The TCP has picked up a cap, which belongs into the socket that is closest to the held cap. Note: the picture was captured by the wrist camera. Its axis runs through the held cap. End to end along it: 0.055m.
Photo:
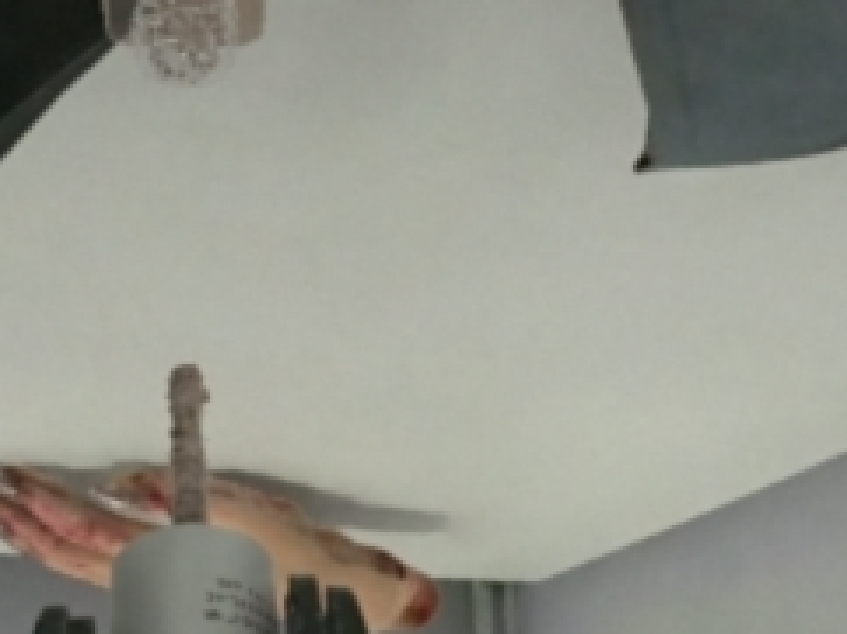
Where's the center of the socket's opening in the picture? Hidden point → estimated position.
[184, 65]

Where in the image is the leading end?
[186, 369]

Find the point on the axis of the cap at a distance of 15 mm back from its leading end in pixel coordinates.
[190, 484]

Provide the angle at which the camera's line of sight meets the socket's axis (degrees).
57.0

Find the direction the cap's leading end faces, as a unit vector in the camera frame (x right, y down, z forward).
[-0.05, -0.70, 0.71]

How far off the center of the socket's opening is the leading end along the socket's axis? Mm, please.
35.2 mm

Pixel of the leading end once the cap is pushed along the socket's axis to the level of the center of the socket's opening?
[183, 73]

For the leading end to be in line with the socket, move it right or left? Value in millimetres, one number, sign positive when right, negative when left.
0.0

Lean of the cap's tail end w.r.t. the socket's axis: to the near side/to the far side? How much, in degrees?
23.8° to the near side

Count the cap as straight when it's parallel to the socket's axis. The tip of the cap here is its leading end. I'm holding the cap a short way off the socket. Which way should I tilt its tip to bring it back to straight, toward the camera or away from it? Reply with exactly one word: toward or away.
toward

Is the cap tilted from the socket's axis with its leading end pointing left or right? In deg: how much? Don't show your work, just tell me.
0.8° left
